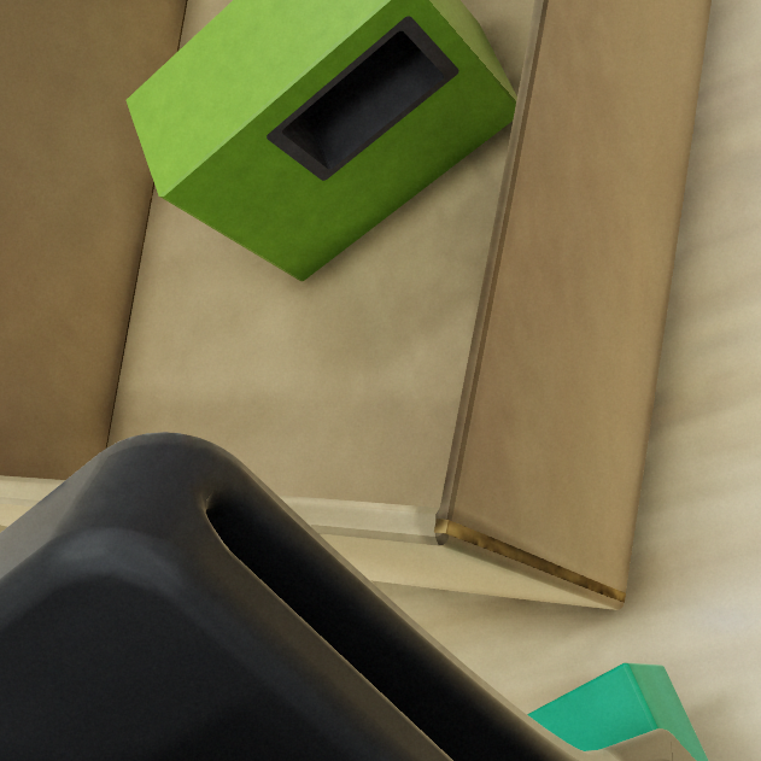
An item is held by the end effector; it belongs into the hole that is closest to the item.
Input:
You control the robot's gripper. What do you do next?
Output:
Roll the item 3.7° clockwise, as seen from its tail end. Shift the item 0.84 cm to the right and 0.29 cm nearer to the camera. Then push it straight in.
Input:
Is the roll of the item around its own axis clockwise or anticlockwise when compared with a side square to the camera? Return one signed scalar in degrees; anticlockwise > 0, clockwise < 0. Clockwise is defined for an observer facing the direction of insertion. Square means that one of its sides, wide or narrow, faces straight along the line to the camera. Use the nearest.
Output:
24.3
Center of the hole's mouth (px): (363,104)
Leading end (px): (569,702)
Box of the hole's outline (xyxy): [280, 29, 445, 170]
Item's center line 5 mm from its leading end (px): (581,731)
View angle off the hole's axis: 47.0°
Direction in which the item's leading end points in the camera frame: [-0.36, -0.87, 0.33]
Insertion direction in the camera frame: [-0.35, -0.87, 0.34]
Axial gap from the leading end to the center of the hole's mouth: 12.03 cm
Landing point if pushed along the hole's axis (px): (327,133)
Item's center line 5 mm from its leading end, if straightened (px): (581,731)
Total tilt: 0.8°
